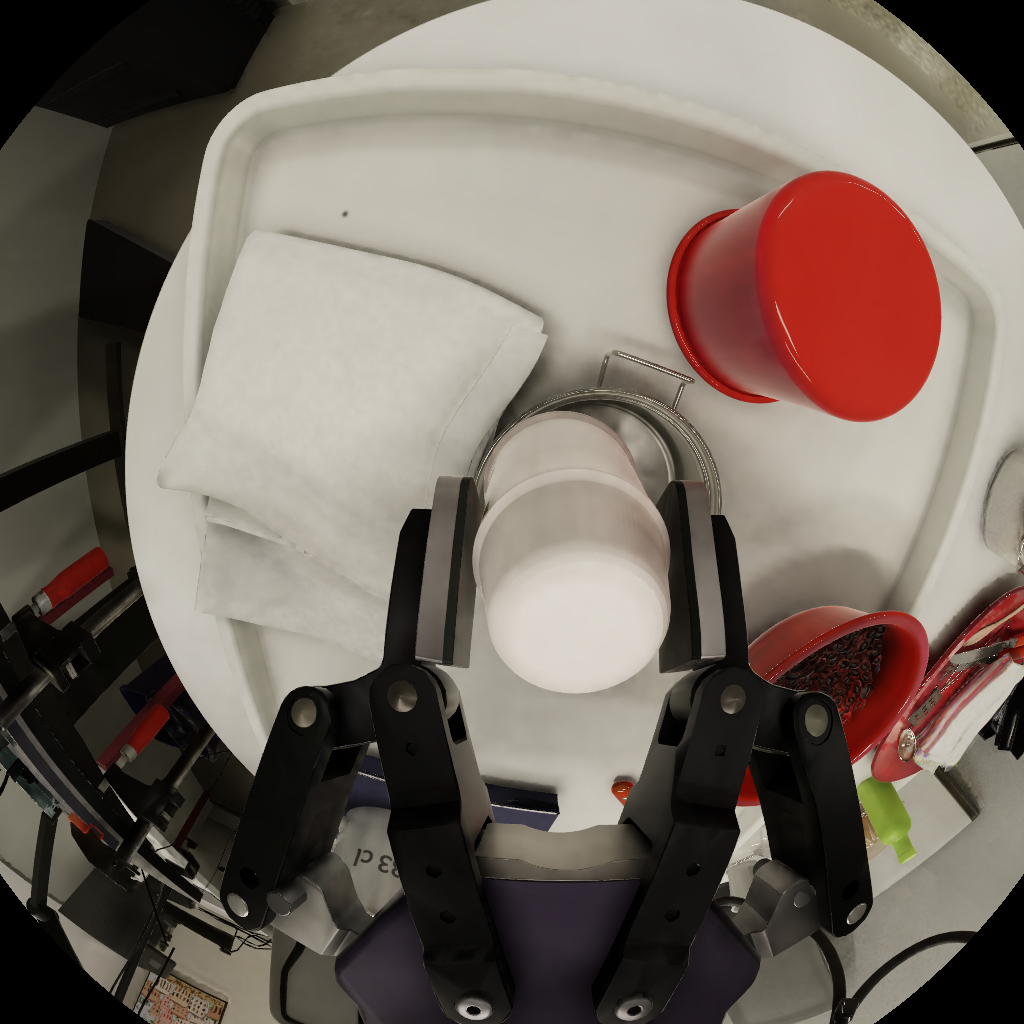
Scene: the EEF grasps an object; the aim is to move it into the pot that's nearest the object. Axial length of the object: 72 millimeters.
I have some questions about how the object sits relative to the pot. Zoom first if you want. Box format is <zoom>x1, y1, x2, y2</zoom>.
<zoom>220, 160, 830, 770</zoom>
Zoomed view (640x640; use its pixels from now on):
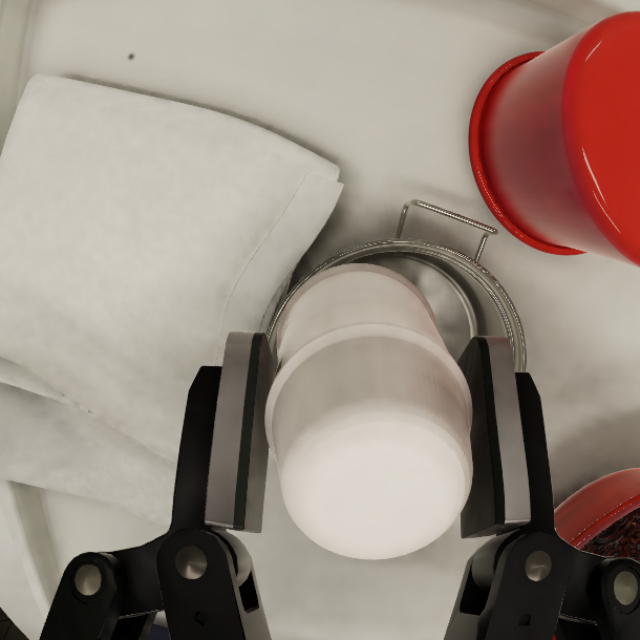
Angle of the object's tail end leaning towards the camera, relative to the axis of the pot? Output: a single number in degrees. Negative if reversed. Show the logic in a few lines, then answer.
If it were straight, the object would be seen about 19° from end-on
It's seen about 18° from end-on
Its tail end leans 19 - 18 = 1° nearer to the camera, so its leading end points further from the camera
Answer: +1
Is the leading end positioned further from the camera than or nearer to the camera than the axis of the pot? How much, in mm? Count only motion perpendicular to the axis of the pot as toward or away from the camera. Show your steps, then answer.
Leading end at [358, 343], pot at [399, 377]
Gap along the axis ≈ 28.0 mm
Pushed straight in, it lands at [354, 317]
Its miss has a component of 70.0 px nearer to the camera
Scale that way ≈ 2.69 px/mm
Offset = 70.0 / 2.69 = 26.0 mm
Answer: nearer, 26.0 mm
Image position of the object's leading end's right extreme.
[435, 322]
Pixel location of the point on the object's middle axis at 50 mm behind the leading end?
[370, 429]
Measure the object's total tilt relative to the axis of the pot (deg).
1 degree
